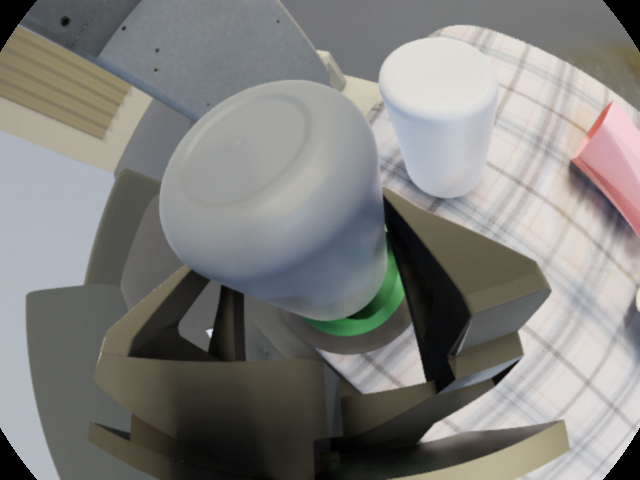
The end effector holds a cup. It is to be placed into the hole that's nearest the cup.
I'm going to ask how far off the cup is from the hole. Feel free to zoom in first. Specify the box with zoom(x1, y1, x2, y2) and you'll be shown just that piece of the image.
zoom(110, 20, 470, 380)
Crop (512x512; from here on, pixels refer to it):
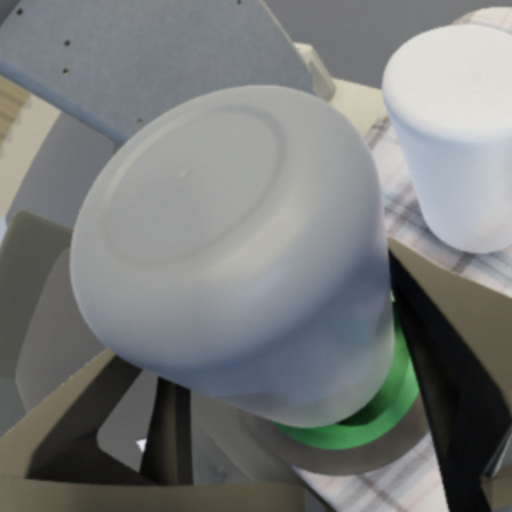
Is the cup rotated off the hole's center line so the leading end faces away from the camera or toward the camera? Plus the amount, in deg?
away, 9 deg
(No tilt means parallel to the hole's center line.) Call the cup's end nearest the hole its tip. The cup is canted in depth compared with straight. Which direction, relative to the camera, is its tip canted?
Away from the camera
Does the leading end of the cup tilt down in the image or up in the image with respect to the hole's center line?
down
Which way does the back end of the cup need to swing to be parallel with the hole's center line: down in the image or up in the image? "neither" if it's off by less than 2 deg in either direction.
down
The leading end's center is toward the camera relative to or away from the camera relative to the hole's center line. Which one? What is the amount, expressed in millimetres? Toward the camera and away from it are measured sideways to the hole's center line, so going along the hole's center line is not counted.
away, 3 mm
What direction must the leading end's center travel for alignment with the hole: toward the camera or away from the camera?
toward
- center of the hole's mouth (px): (329, 351)
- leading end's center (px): (308, 342)
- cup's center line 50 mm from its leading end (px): (271, 293)
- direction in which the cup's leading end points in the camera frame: [0.25, 0.37, 0.90]
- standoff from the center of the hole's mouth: 17 mm
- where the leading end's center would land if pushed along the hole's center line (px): (323, 346)
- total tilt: 16 deg
